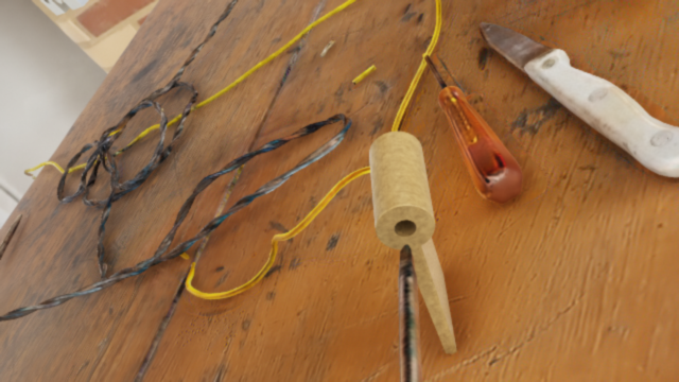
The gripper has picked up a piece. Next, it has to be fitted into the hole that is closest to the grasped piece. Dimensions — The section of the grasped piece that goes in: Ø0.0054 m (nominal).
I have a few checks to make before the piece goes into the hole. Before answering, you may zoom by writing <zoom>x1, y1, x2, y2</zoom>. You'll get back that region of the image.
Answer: <zoom>370, 190, 480, 300</zoom>
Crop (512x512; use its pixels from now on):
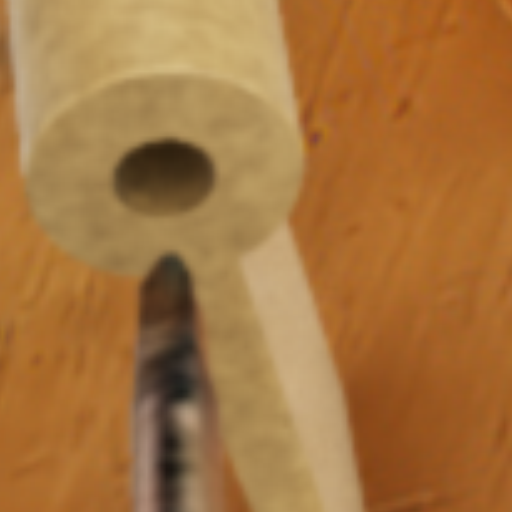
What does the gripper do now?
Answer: Tilt the piece's rear end 3° right and 10° farther from the camera, pivoting on its leading end. Then push it straight in.
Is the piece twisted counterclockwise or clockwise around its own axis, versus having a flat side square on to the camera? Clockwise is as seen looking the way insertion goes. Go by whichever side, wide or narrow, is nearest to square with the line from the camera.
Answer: Counterclockwise
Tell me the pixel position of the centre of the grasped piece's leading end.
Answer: (170,257)
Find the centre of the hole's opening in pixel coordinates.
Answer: (164,178)
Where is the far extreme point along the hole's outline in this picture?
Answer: (169,216)
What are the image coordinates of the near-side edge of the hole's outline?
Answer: (159,139)
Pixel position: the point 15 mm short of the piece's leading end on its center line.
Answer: (175,390)
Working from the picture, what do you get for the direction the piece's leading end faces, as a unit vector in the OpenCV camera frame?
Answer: [0.06, -0.49, 0.87]
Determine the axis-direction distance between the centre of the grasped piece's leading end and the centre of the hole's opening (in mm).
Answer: 7.9
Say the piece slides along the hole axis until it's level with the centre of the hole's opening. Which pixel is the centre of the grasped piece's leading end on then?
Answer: (160,178)
